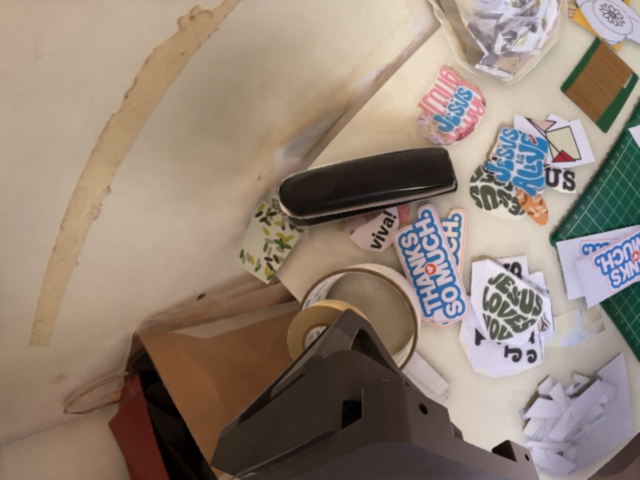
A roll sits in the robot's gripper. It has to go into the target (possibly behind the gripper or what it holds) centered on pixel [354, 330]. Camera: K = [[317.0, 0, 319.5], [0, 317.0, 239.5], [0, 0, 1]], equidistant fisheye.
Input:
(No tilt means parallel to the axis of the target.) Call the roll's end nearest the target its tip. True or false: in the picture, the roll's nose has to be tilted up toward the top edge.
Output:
False

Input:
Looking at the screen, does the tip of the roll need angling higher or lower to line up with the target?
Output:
Lower

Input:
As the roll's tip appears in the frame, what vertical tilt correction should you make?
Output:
Tip tilted down

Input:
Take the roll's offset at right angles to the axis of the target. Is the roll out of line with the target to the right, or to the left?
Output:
left

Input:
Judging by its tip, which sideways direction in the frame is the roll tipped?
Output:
Right

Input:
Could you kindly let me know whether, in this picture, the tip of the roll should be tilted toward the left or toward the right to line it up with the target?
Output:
The tip should be tilted toward the left.

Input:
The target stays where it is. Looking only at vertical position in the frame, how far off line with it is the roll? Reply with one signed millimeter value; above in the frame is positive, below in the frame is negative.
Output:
+2.3 mm
